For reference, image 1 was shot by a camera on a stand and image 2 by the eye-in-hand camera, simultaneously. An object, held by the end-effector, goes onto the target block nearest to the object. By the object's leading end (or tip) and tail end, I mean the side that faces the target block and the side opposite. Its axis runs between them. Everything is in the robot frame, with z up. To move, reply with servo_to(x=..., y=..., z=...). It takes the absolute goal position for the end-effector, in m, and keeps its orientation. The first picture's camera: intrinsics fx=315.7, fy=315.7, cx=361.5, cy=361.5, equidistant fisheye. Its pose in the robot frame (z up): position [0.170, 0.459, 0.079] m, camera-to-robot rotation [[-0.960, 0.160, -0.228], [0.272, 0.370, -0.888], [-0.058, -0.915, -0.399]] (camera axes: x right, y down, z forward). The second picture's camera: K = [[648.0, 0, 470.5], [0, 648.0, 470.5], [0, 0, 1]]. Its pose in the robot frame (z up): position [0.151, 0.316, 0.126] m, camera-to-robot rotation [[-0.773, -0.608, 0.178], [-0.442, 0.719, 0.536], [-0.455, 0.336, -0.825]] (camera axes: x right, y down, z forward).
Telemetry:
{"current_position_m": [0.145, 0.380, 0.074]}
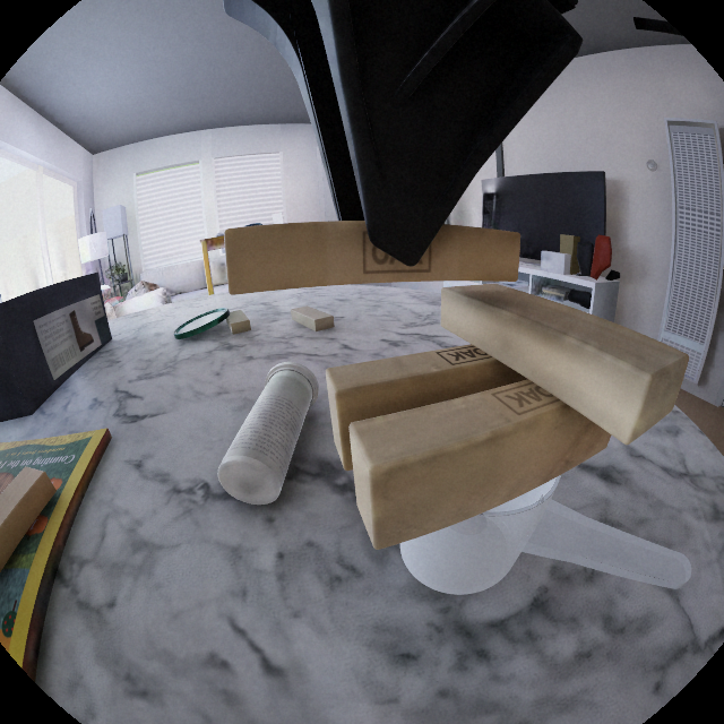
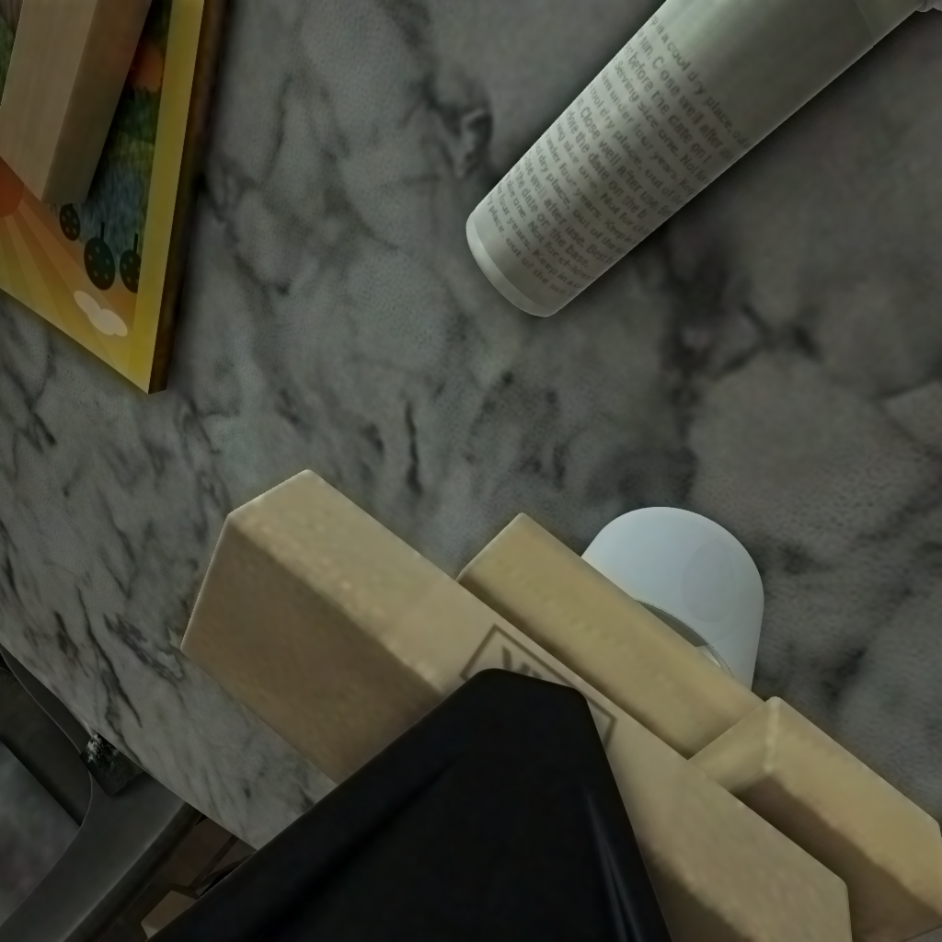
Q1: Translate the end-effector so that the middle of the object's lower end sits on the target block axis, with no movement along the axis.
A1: servo_to(x=0.141, y=0.391, z=0.074)
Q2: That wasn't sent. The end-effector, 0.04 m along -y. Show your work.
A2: Now at [0.145, 0.380, 0.074]
Move by [0.000, -0.040, 0.000]
x: 0.145 + 0.000 = 0.145
y: 0.380 - 0.040 = 0.340
z: 0.074 + 0.000 = 0.074
Answer: servo_to(x=0.145, y=0.340, z=0.074)
